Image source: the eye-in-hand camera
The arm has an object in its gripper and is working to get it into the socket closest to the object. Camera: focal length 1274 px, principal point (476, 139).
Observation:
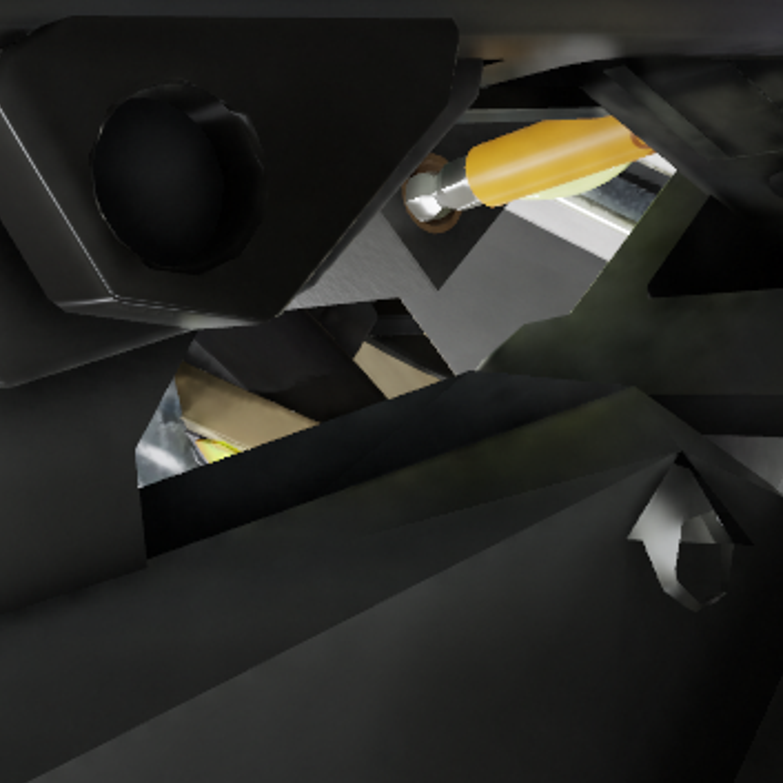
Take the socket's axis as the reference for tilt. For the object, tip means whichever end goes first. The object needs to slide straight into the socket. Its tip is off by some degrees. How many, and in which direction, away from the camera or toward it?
9 degrees, toward the camera.
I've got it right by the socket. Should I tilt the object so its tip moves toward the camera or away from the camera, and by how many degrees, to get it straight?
Tip away from the camera, 9°
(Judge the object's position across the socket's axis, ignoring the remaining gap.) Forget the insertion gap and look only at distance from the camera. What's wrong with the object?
Too close to the camera.
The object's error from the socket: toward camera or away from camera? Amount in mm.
Toward camera, 4 mm.
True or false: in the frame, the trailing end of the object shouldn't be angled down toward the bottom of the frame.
False
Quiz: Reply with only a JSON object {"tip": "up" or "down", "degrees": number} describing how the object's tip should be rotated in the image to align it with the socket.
{"tip": "up", "degrees": 7}
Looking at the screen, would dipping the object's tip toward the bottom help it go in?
No
